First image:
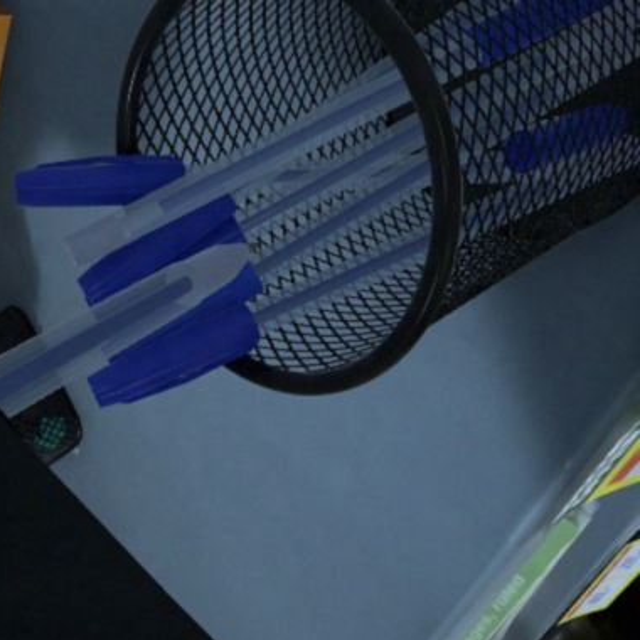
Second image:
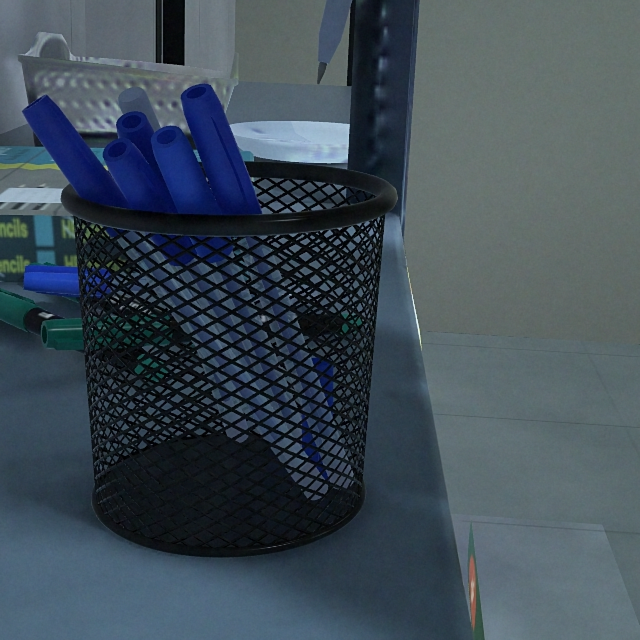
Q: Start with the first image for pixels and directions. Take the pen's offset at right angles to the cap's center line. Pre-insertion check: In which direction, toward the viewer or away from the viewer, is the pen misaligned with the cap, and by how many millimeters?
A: Away from the viewer, 0.6 mm

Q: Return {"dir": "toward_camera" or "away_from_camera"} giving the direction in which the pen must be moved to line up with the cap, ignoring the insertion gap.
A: {"dir": "toward_camera"}

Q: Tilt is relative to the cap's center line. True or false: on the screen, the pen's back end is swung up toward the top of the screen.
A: False

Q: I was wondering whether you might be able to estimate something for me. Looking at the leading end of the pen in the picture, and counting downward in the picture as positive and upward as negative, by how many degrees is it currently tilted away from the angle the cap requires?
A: -5°

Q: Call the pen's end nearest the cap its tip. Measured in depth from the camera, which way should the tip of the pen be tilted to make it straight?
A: Toward the camera
